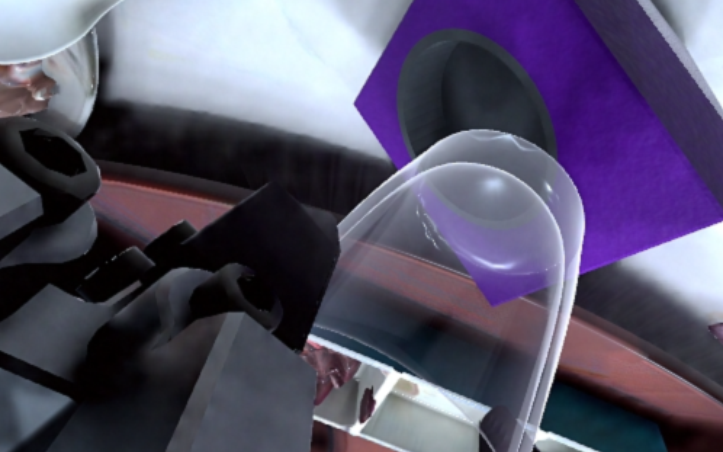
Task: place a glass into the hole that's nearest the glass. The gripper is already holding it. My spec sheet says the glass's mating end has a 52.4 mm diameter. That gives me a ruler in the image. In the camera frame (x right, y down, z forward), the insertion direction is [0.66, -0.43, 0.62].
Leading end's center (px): [495, 209]
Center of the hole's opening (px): [467, 137]
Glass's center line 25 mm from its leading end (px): [461, 266]
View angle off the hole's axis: 48 degrees
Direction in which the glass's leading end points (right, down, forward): [0.38, -0.53, 0.76]
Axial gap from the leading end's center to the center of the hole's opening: 7.9 mm
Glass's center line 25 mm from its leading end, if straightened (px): [432, 253]
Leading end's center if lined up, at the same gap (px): [449, 146]
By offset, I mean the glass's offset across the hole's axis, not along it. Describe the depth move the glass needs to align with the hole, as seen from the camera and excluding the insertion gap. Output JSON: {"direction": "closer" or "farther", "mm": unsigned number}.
{"direction": "farther", "mm": 3.3}
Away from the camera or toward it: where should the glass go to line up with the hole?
Away from it
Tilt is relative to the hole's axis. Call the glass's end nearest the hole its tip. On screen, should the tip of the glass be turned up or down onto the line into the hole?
down
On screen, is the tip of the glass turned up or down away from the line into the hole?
up
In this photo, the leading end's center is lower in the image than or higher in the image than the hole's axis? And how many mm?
21.6 mm lower
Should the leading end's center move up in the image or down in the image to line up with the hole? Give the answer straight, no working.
Up
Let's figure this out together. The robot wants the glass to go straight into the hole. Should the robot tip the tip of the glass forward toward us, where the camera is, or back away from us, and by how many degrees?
Forward toward us, 14 degrees.
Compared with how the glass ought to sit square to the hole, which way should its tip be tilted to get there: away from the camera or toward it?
Toward it
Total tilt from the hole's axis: 19 degrees
